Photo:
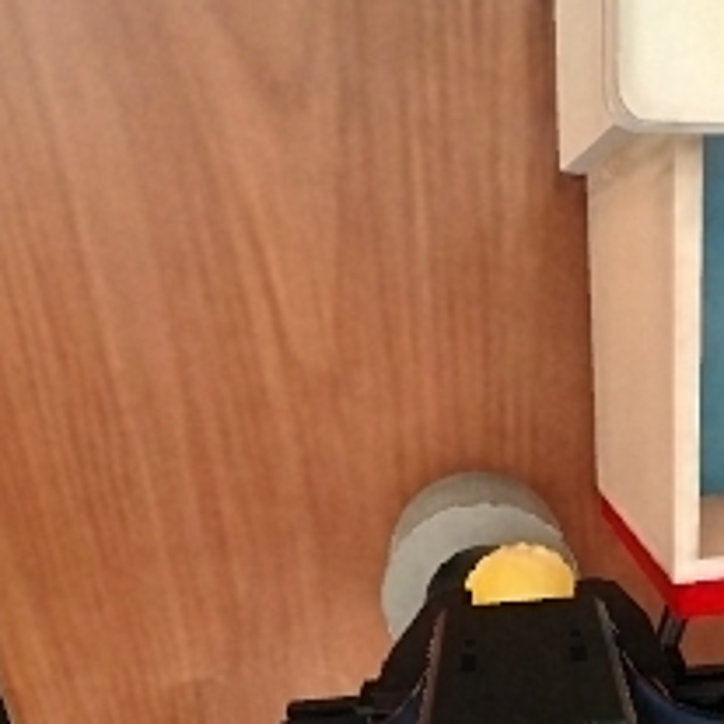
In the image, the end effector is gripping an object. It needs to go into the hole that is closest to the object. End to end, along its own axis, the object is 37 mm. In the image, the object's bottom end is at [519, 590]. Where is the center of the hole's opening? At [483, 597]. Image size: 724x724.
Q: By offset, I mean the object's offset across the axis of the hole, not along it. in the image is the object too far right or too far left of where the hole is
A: too far right
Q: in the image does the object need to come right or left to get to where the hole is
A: left
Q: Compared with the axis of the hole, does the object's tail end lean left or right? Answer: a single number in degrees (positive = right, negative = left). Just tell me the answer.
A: -4
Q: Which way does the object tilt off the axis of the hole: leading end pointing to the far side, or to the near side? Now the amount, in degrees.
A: 4 deg to the near side
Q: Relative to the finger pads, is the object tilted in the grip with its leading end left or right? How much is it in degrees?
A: Can't tell exactly from this view: somewhere between 17 deg left and 33 deg right. A closer look or another angle would help.
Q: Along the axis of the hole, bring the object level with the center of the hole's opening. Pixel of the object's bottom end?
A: [519, 586]
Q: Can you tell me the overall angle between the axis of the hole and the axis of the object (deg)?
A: 5
